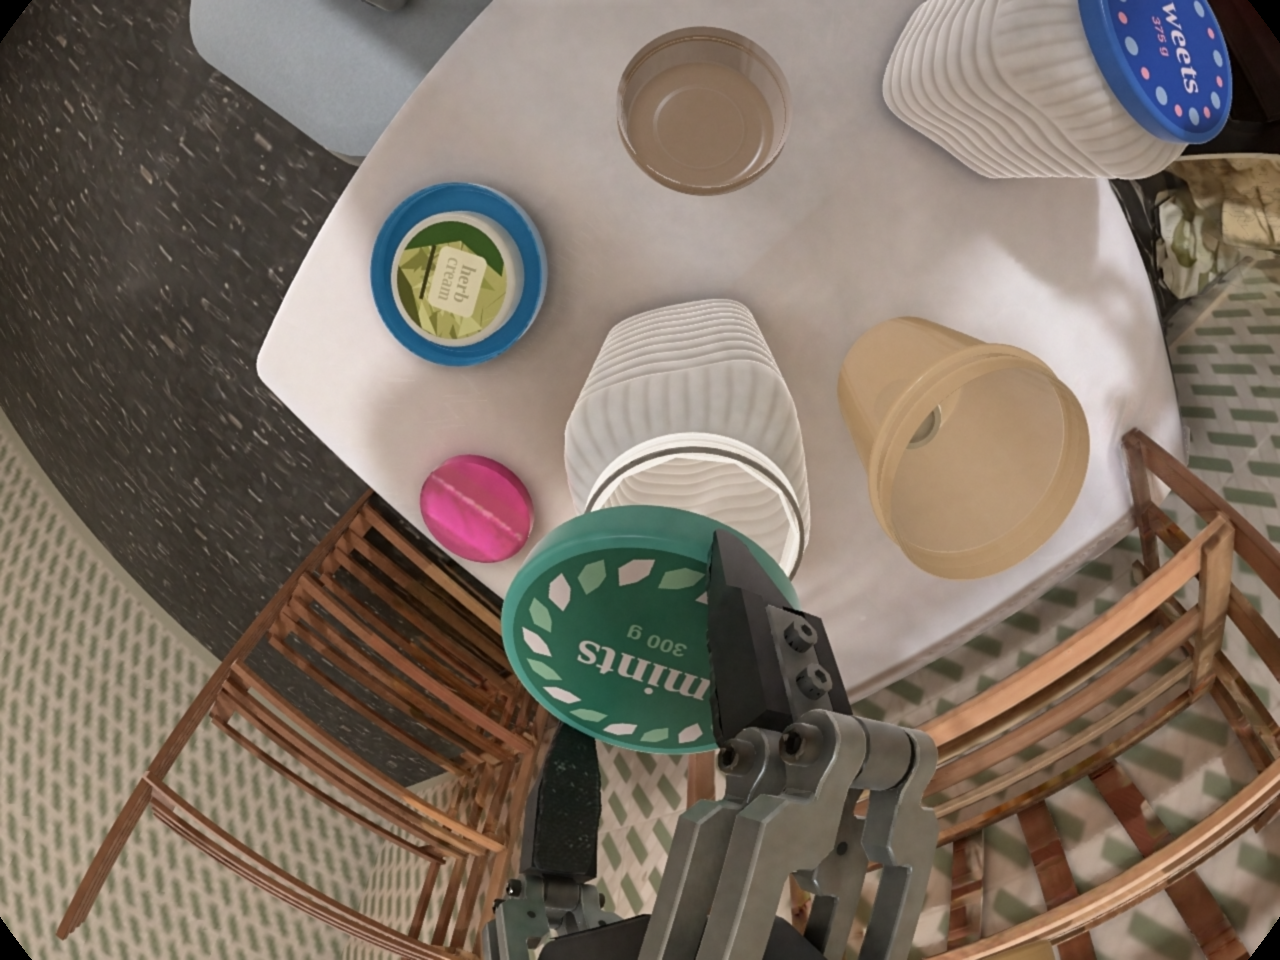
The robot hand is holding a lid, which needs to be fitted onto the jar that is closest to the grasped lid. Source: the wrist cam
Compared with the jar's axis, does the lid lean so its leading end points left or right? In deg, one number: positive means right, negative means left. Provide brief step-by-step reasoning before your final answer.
Leading end at (653, 635)
10 mm back along its center line: (648, 658)
If it were straight, that would be at (651, 660)
The difference has a component of 3.6 px left
At about 3.54 px/mm, that's 3.6 / 3.54 = 1.0 mm
Its rear end leans asin(1.0 / 10) = 6° that way, so its leading end points right
=> 6
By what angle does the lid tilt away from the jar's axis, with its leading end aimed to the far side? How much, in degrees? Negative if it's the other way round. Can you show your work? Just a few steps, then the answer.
If it were straight, the lid would be seen about 46° from end-on
It's seen about 43° from end-on
Its rear end leans 46 - 43 = 3° to the near side, so its leading end points to the far side
=> 3
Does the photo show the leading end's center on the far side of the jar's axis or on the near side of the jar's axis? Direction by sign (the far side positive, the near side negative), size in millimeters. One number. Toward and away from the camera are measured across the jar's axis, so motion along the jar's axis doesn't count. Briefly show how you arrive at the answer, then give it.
Leading end at (653, 635), jar at (692, 550)
Gap along the axis ≈ 50.1 mm
Pushed straight on, it lands at (662, 538)
Its miss has a component of 11.1 px to the near side
Scale that way ≈ 2.16 px/mm
Offset = 11.1 / 2.16 = 5.1 mm
=> -5.1
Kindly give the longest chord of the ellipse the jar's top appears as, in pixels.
226 px
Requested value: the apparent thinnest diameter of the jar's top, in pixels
182 px
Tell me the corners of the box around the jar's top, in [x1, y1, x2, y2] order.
[580, 447, 804, 630]
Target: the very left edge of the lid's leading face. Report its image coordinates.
(515, 616)
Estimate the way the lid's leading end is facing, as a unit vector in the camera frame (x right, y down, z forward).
[0.18, -0.43, 0.89]
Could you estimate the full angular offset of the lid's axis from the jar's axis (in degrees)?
7°
